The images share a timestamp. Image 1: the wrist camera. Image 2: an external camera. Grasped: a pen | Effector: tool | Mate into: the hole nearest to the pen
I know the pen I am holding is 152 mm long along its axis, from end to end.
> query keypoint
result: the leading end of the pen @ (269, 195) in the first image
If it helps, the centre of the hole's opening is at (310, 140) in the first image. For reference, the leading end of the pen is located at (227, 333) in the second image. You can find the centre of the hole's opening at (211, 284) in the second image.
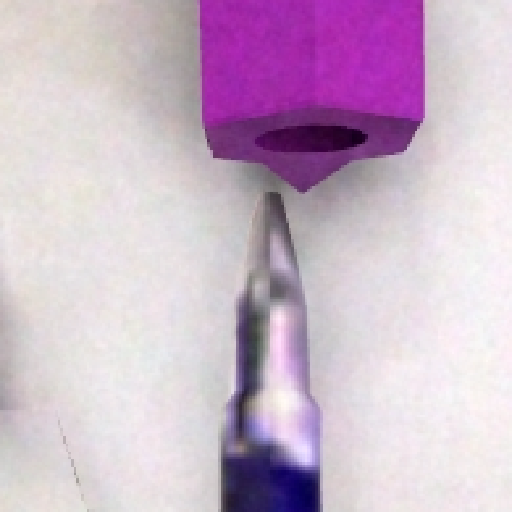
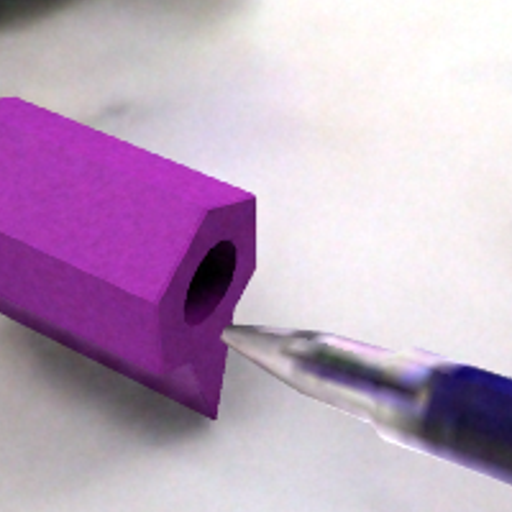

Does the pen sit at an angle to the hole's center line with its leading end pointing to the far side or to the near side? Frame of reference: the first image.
Far side
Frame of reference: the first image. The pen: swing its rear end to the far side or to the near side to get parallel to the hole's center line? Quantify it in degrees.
Far side, 9.7°
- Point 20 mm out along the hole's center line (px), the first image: (313, 311)
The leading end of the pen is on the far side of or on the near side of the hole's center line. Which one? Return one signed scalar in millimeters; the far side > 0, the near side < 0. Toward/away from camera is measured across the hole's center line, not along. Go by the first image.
1.7
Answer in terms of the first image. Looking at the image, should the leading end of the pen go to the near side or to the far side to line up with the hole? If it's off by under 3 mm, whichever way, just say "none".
none
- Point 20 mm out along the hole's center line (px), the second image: (338, 341)
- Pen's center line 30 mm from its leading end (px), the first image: (272, 442)
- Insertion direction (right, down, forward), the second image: [-0.86, -0.34, 0.39]
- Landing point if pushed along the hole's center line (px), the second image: (191, 316)
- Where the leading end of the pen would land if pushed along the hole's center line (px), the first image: (267, 145)
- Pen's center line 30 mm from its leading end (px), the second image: (429, 402)
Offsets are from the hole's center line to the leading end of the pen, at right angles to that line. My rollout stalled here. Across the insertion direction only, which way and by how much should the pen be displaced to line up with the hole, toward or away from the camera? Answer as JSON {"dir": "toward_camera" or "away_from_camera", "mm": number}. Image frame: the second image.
{"dir": "away_from_camera", "mm": 1.6}
